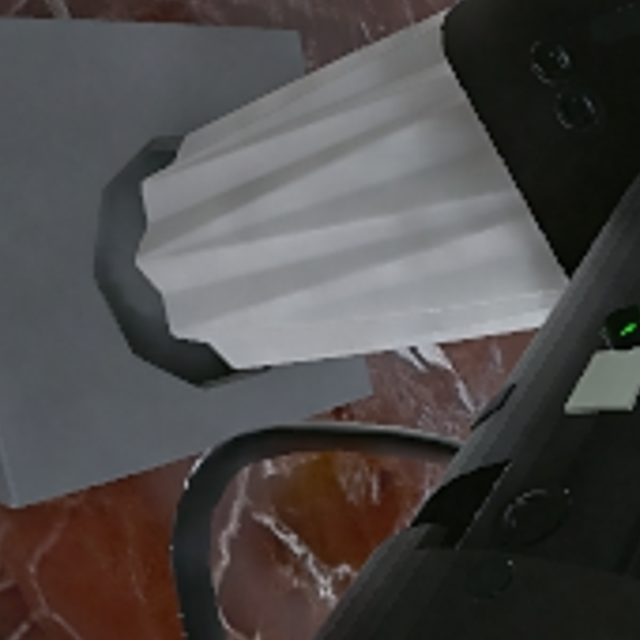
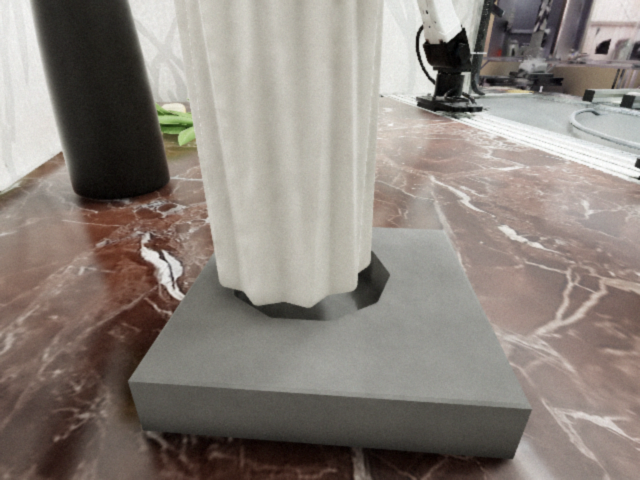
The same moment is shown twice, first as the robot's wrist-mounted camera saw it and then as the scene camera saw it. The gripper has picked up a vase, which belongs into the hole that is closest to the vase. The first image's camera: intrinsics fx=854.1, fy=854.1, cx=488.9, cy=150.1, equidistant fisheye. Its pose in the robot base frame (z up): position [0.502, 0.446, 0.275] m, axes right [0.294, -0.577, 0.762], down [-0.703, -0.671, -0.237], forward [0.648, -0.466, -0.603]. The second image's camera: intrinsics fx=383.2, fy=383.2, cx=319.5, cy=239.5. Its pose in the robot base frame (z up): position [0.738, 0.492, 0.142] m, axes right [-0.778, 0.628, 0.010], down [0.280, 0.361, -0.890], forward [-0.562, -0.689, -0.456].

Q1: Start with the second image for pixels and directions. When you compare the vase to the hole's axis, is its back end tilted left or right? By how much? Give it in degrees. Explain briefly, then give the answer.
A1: Leading end at (293, 264)
50 mm back along its center line: (289, 177)
If it were straight, that would be at (291, 176)
The difference has a component of 1.9 px left
At about 2.05 px/mm, that's 1.9 / 2.05 = 0.9 mm
Its back end leans asin(0.9 / 50) = 1° that way, so its leading end points right
Answer: Left, 1°
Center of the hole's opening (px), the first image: (209, 257)
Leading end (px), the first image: (235, 247)
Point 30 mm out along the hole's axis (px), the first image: (259, 244)
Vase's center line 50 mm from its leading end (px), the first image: (329, 218)
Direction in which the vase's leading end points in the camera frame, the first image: [-0.77, 0.25, 0.59]
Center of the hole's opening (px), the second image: (309, 270)
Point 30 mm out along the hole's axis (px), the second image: (309, 221)
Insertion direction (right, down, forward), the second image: [-0.01, 0.89, 0.46]
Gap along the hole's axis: 4.5 mm
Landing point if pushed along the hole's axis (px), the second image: (294, 271)
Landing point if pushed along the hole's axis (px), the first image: (228, 249)
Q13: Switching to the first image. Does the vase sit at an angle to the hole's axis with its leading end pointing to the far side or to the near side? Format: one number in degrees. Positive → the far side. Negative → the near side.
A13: -1
